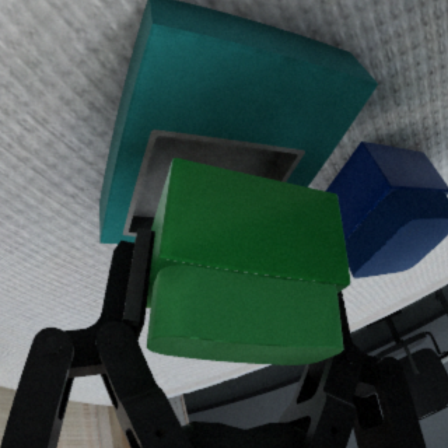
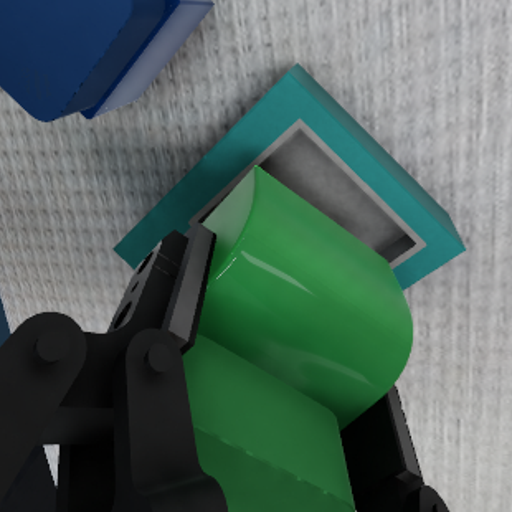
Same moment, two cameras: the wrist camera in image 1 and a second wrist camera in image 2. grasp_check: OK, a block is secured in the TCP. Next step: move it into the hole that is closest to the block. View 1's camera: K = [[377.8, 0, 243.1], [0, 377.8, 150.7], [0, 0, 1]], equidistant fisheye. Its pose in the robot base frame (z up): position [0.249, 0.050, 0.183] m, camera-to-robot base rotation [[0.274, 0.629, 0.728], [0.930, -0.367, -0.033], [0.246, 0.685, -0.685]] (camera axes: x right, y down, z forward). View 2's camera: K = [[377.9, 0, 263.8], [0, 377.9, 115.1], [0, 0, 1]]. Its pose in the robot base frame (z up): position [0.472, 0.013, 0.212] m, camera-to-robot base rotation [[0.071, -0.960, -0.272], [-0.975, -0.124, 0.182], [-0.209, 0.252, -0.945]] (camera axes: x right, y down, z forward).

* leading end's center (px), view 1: (233, 222)
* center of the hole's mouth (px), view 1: (208, 196)
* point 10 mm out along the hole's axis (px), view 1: (213, 213)
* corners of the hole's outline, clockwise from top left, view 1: (157, 135), (298, 154), (244, 237), (128, 232)
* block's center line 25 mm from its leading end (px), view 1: (232, 277)
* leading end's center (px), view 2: (267, 274)
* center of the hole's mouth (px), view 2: (299, 233)
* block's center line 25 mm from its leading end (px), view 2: (271, 333)
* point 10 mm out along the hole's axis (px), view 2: (296, 247)
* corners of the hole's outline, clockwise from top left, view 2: (195, 223), (299, 126), (417, 244), (299, 324)
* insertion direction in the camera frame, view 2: [0.21, -0.25, 0.94]
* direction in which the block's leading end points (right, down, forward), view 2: [-0.04, -0.31, 0.95]
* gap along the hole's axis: 22 mm
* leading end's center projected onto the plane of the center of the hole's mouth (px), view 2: (277, 240)
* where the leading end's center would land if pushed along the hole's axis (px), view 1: (222, 182)

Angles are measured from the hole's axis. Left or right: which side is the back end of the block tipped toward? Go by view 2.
Right

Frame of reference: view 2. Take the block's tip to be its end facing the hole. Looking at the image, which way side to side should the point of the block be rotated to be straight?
Right

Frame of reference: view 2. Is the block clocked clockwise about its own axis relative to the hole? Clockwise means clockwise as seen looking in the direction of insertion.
no

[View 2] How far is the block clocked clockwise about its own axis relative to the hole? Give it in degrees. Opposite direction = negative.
-4

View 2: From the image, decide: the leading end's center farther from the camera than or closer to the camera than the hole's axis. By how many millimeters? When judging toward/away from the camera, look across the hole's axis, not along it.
7 mm farther

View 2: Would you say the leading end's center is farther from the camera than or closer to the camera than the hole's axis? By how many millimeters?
7 mm farther

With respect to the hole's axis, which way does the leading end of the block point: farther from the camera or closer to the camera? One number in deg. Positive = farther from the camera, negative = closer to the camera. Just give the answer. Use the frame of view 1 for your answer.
-1
